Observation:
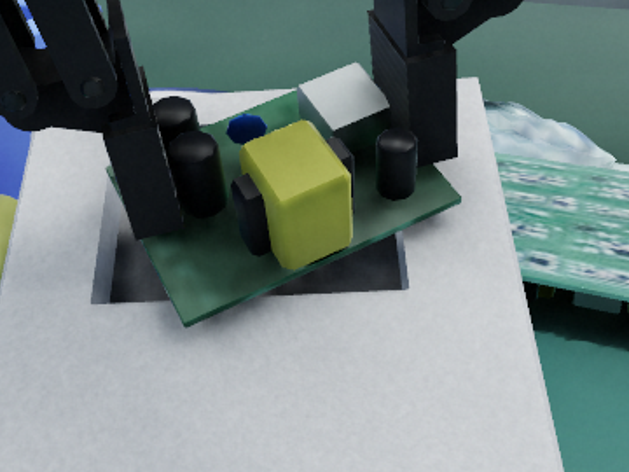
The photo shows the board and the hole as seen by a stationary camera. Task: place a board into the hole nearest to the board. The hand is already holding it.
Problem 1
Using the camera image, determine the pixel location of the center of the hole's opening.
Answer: [248, 202]
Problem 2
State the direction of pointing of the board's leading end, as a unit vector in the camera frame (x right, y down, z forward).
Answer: [0.10, 0.62, 0.78]
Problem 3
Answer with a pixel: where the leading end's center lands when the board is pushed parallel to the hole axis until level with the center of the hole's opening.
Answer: [278, 196]
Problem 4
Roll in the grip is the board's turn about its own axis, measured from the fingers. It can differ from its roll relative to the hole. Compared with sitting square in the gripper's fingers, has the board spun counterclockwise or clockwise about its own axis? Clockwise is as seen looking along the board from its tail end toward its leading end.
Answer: Counterclockwise
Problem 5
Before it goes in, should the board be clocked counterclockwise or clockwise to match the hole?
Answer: clockwise
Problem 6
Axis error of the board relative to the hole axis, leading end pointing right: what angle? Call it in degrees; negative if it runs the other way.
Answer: 1.0
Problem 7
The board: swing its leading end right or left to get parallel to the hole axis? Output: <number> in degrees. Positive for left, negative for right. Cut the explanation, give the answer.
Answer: 1.0
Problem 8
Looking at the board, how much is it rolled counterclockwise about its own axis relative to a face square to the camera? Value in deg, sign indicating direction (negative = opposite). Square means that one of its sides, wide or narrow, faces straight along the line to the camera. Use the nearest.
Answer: 20.3
